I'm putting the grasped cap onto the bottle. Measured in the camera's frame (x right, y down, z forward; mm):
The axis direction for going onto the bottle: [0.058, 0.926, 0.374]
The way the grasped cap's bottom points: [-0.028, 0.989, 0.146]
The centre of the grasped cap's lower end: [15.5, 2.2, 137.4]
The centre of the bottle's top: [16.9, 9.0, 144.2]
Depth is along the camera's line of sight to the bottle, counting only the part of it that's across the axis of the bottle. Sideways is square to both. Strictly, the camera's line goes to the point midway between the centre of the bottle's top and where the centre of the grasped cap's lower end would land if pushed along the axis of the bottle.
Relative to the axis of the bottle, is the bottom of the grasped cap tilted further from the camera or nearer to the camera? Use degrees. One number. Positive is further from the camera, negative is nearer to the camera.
-14
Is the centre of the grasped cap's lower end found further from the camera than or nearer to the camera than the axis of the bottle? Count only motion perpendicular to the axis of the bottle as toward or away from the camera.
Nearer
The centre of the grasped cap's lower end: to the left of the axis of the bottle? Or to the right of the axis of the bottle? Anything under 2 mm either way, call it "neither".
neither
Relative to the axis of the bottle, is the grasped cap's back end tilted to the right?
Yes
